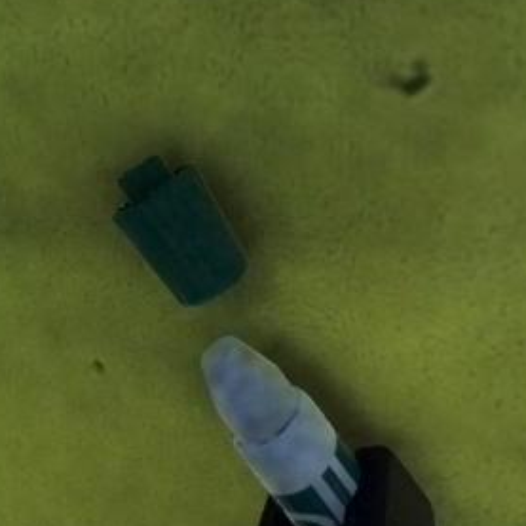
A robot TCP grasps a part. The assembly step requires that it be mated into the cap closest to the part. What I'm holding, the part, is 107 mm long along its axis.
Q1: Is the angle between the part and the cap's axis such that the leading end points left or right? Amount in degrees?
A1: Left, 2 deg
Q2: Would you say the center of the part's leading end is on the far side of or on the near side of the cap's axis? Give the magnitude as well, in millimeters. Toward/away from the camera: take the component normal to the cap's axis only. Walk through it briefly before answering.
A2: Leading end at x=217, y=351, cap at x=216, y=283
Gap along the axis ≈ 8.5 mm
Pushed straight in, it lands at x=192, y=315
Its miss has a component of 12.1 px to the near side
Scale that way ≈ 1.51 px/mm
Offset = 12.1 / 1.51 = 8.0 mm
Answer: Near side, 8.0 mm
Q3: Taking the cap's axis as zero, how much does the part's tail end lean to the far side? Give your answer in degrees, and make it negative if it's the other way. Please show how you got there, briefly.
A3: Leading end at x=217, y=351
30 mm back along its center line: x=302, y=462
If it were straight, that would be at x=301, y=469
The difference has a component of 5.1 px to the far side
At about 3.27 px/mm, that's 5.1 / 3.27 = 1.6 mm
Its tail end leans asin(1.6 / 30) = 3° that way, so its leading end points to the near side
Answer: 3
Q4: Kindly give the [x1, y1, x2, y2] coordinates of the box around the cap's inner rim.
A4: [185, 261, 246, 306]
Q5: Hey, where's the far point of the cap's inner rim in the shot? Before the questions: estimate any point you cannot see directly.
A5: x=209, y=276
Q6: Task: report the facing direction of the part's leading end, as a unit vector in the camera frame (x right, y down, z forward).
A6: [-0.56, -0.80, -0.23]
